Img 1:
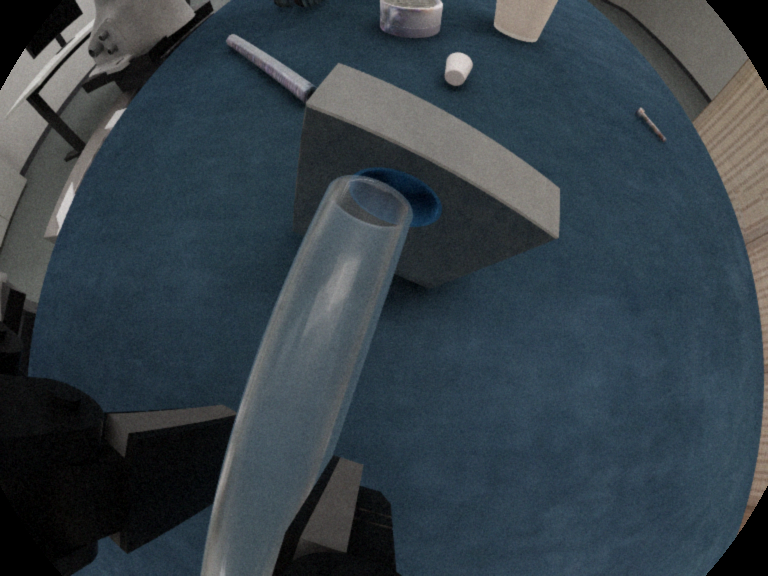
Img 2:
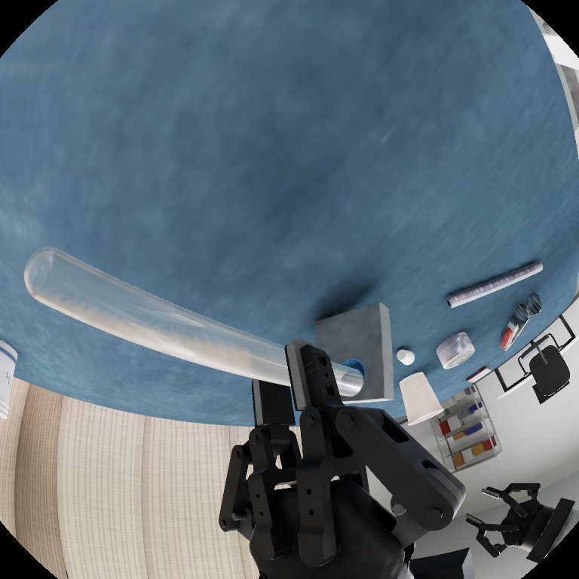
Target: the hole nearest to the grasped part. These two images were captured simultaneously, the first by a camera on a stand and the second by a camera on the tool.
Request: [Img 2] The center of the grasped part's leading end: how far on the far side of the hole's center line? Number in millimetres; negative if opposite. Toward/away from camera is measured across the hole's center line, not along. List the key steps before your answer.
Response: Img 2: leading end at [351, 382], hole at [350, 374]
Img 1: leading end at [370, 203], hole at [394, 200]
Let g be the gap along the axis, d the offset away from img 2's camera, and s the offset downward in img 2
s ≈ 5.6 mm
In img 2 it looks -2.2 mm out along the axis: 0.57 g + 0.82 d - 0.02 s = -2.2
In img 1 it looks 2.6 mm out along the axis: 0.84 g + 0.24 d - 0.48 s = 2.6
Solving: g = 8.8 mm, d = -8.6 mm
Answer: -8.6
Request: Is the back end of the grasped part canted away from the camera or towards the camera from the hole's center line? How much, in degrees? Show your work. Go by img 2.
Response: Leading end at [351, 382]
50 mm back along its center line: [306, 371]
If it were straight, that would be at [306, 371]
The difference has a component of 0.4 px towards the camera
At about 1.2 px/mm, that's 0.4 / 1.2 = 0.3 mm
Its back end leans asin(0.3 / 50) = 0° that way
Answer: 0°
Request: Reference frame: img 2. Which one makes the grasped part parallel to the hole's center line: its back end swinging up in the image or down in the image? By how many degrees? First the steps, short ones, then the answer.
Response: Leading end at [351, 382]
50 mm back along its center line: [306, 371]
If it were straight, that would be at [306, 371]
The difference has a component of 0.1 px down in the image
At about 1.65 px/mm, that's 0.1 / 1.65 = 0.1 mm
Its back end leans asin(0.1 / 50) = 0° that way
Answer: 0°
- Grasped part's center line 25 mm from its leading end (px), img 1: [330, 302]
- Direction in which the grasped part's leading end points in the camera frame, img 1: [0.31, -0.91, 0.28]
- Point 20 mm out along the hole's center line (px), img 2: [335, 370]
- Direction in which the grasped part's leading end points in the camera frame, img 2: [0.71, 0.39, 0.58]
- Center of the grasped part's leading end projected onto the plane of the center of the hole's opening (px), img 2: [357, 383]
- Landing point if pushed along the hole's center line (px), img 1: [381, 175]
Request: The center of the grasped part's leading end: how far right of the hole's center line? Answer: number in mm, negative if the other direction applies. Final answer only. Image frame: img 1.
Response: -5.4
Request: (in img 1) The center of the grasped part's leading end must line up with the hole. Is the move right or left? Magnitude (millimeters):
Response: 5.4 mm right
